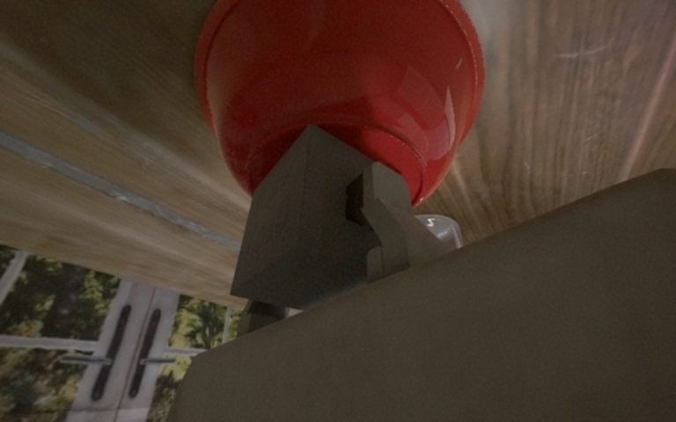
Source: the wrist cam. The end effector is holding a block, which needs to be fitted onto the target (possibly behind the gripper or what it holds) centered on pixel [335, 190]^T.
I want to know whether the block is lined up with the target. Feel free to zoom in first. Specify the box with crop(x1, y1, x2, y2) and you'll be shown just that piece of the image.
crop(170, 100, 460, 390)
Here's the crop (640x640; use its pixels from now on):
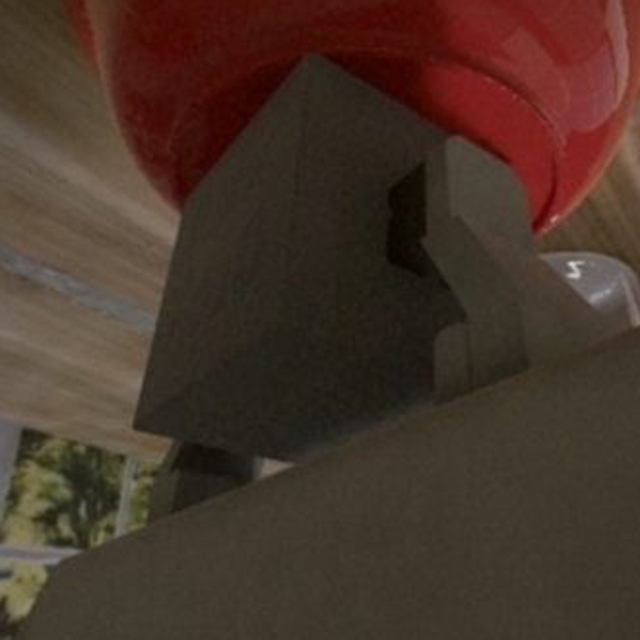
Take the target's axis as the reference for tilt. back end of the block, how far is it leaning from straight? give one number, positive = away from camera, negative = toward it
-3°
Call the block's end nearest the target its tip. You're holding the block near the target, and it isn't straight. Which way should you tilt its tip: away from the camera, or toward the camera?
toward
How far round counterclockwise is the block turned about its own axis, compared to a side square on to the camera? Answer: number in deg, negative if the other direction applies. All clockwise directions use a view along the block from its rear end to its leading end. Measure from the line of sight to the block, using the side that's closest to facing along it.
-34
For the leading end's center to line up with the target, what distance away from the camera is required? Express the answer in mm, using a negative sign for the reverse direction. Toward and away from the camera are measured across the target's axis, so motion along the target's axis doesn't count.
7.7
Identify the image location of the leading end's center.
(346, 187)
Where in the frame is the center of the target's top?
(365, 199)
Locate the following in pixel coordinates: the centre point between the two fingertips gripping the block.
(339, 256)
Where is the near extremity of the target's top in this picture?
(373, 90)
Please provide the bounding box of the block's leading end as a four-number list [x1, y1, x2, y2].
[184, 47, 519, 276]
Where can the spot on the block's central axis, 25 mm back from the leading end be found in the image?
(342, 283)
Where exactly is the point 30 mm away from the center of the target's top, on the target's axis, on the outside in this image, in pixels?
(361, 315)
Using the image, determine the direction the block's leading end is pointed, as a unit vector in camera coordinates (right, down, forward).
[0.01, -0.82, 0.57]
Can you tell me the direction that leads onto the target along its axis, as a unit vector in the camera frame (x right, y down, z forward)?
[0.03, -0.85, 0.53]
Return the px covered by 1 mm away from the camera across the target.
2.5
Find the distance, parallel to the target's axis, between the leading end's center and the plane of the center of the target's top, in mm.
2.5 mm
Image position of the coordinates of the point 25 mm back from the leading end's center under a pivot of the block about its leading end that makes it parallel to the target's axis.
(340, 286)
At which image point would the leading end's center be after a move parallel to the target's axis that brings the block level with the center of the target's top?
(347, 178)
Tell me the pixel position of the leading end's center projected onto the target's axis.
(365, 208)
